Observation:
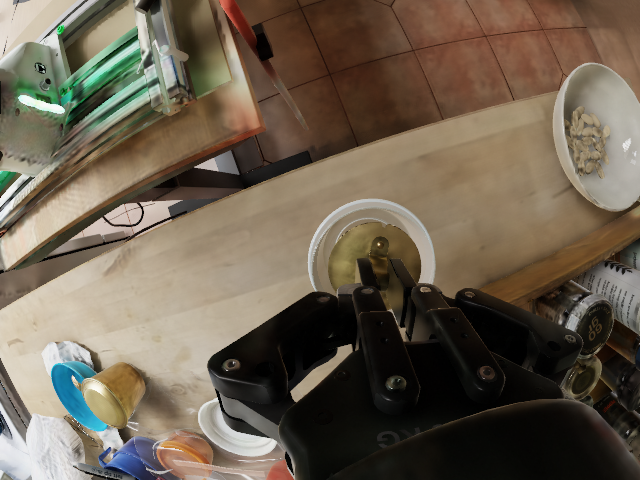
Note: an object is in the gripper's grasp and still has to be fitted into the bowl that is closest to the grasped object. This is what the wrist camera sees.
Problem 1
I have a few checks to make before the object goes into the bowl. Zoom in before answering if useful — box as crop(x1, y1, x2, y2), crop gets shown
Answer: crop(240, 130, 480, 370)
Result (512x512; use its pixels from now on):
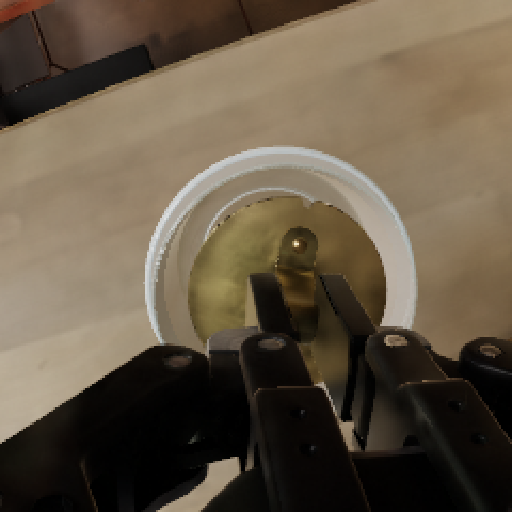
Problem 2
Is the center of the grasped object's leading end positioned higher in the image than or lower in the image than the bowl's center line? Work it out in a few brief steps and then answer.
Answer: Leading end at (287, 295), bowl at (286, 299)
Gap along the axis ≈ 12.3 mm
Pushed straight in, it lands at (284, 286)
Its miss has a component of 13.4 px up in the image
Scale that way ≈ 3.07 px/mm
Offset = 13.4 / 3.07 = 4.4 mm
So: Higher
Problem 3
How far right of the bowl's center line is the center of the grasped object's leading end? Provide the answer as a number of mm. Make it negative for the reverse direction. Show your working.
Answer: Leading end at (287, 295), bowl at (286, 299)
Gap along the axis ≈ 12.3 mm
Pushed straight in, it lands at (284, 286)
Its miss has a component of 2.3 px left
Scale that way ≈ 3.13 px/mm
Offset = 2.3 / 3.13 = 0.7 mm
So: -0.7
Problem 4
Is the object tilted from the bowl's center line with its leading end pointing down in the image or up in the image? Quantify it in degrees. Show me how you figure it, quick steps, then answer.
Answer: Leading end at (287, 295)
20 mm back along its center line: (292, 315)
If it were straight, that would be at (294, 313)
The difference has a component of 1.8 px down in the image
At about 3.59 px/mm, that's 1.8 / 3.59 = 0.5 mm
Its tail end leans asin(0.5 / 20) = 1° that way, so its leading end points up in the image
So: Up, 1°
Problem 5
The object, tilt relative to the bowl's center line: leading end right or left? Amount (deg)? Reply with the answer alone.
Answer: Right, 1°
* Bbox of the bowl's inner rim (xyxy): [156, 168, 412, 419]
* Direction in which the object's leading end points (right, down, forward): [0.11, -0.18, 0.98]
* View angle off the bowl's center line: 15°
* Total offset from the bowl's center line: 4.4 mm
